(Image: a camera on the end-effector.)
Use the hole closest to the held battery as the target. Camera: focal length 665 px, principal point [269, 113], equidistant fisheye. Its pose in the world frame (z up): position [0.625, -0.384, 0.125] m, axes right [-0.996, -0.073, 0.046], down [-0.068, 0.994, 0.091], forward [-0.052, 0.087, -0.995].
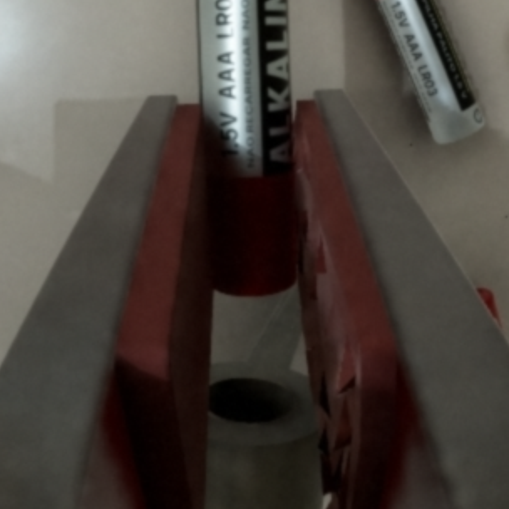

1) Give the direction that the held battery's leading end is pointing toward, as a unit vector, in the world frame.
[-0.11, 0.99, -0.01]
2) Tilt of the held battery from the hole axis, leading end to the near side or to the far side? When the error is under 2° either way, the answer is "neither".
neither
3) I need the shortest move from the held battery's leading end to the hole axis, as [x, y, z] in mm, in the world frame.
[0.0, 0.0, 2.8]
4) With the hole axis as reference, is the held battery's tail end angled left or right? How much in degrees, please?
6° left
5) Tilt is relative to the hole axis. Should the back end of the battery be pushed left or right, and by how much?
Right, 6°
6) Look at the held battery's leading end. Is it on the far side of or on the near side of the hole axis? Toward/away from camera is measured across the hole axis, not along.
Far side
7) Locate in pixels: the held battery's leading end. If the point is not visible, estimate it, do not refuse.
[253, 291]
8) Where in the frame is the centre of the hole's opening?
[248, 399]
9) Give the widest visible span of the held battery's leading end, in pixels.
86
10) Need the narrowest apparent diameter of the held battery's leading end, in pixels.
31
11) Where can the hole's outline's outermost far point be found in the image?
[249, 377]
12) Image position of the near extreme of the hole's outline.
[246, 422]
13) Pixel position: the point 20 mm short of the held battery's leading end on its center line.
[246, 120]
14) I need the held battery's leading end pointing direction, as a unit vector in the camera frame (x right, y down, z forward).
[0.04, 0.99, 0.10]
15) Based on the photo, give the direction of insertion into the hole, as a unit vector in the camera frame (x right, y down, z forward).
[-0.06, 0.99, 0.09]
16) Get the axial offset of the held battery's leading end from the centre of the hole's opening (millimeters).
12.8
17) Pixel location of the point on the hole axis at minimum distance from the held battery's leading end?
[253, 300]
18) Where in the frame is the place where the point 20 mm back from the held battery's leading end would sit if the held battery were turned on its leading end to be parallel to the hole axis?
[263, 120]
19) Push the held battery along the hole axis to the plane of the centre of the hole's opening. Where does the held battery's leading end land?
[247, 387]
